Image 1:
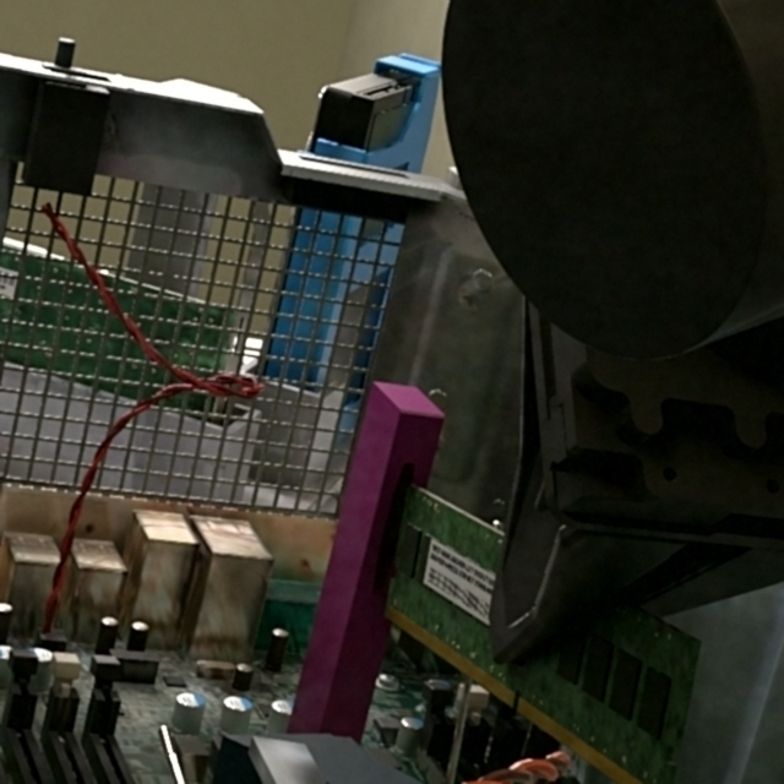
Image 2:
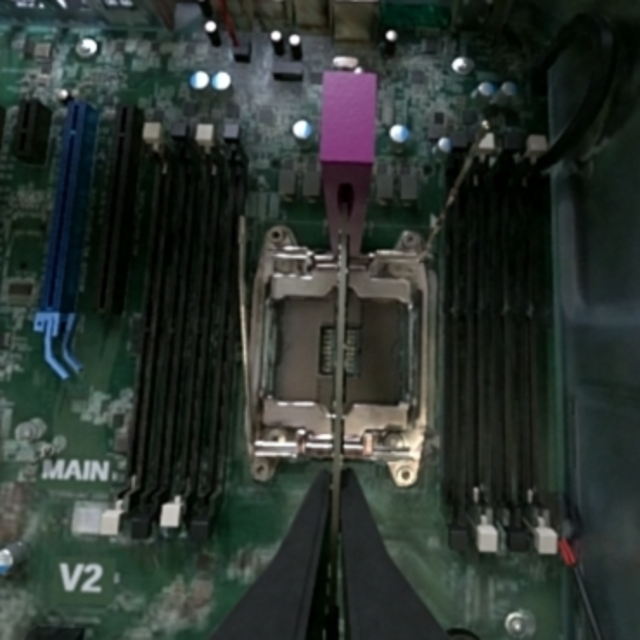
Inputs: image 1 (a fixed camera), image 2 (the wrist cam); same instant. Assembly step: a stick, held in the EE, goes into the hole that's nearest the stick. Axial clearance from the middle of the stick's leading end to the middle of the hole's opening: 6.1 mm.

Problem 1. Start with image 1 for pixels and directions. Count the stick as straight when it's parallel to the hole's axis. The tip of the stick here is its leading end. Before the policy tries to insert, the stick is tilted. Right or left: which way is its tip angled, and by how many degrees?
Left, 3 degrees
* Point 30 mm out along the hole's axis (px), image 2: [341, 316]
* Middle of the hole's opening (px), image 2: [345, 203]
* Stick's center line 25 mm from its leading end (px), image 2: [341, 319]

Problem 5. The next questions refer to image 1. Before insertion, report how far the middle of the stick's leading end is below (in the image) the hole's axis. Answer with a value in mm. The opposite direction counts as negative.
2.6
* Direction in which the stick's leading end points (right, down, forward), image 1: [-0.36, -0.16, 0.92]
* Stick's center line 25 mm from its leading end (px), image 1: [440, 576]
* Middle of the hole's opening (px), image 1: [393, 529]
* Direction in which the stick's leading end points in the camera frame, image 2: [0.02, -0.95, 0.32]
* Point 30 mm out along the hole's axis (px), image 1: [437, 581]
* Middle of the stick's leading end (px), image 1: [399, 550]
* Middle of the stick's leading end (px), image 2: [344, 228]
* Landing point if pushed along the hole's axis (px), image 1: [390, 539]

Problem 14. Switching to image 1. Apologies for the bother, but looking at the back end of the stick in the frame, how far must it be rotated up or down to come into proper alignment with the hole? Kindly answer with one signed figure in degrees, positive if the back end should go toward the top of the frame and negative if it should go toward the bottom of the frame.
-9°

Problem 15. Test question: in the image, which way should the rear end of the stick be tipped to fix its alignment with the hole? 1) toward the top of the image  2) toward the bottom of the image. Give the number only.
2
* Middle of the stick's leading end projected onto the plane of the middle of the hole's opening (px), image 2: [345, 205]
